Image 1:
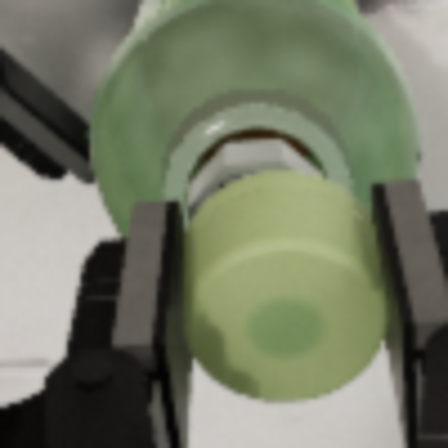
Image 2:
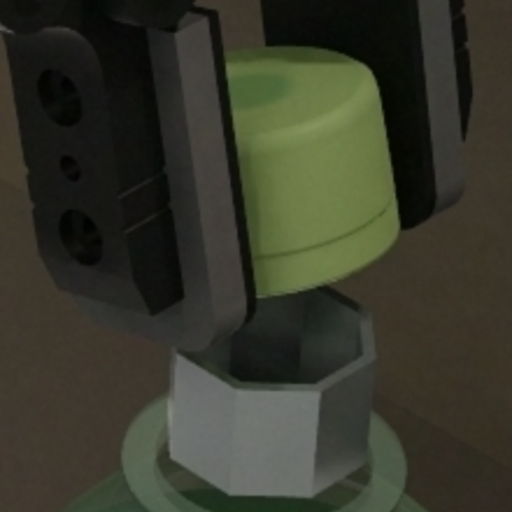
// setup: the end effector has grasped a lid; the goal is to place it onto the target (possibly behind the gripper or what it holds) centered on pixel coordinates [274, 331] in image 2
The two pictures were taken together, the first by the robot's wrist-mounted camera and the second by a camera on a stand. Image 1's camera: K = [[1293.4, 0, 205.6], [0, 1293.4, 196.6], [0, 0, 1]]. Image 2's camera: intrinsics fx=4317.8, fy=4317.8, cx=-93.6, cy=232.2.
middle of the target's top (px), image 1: [259, 230]
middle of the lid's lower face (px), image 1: [280, 253]
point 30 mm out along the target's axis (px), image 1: [262, 296]
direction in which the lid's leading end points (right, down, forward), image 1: [0.01, -0.53, 0.85]
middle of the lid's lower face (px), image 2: [267, 242]
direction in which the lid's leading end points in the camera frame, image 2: [0.17, 0.91, 0.38]
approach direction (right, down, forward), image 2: [-0.01, 0.82, 0.57]
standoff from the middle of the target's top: 13.8 mm
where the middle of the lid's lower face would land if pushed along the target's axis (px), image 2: [259, 344]
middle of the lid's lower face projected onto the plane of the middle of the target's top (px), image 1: [277, 225]

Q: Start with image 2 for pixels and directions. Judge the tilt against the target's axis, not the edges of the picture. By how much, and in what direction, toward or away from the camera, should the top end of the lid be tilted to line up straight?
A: 11° toward the camera

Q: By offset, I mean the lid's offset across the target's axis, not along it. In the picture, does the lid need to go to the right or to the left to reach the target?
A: It needs to go to the right.

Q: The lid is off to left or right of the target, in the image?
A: Left

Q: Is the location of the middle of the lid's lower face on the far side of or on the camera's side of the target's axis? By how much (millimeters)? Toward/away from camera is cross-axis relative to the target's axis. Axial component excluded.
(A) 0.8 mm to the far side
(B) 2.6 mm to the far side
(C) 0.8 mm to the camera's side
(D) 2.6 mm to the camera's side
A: D

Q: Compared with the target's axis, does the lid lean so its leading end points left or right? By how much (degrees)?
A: 12 deg right
